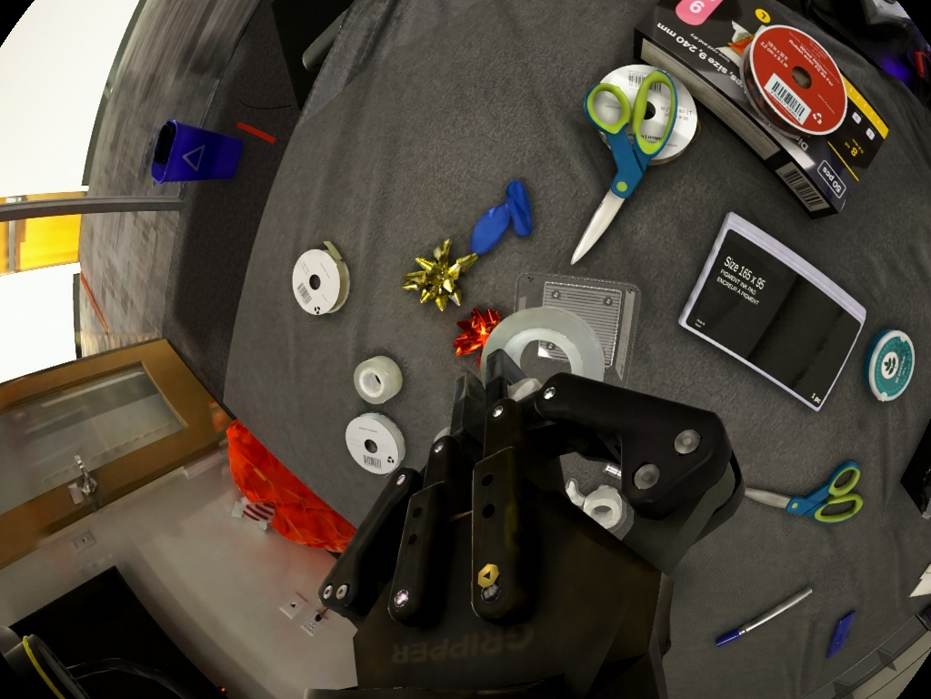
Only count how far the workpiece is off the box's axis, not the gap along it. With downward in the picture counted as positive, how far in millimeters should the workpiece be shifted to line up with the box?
+15 mm
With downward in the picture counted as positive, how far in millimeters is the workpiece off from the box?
-15 mm
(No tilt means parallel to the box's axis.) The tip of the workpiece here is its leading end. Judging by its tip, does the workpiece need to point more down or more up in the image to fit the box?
up
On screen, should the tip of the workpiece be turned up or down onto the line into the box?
up
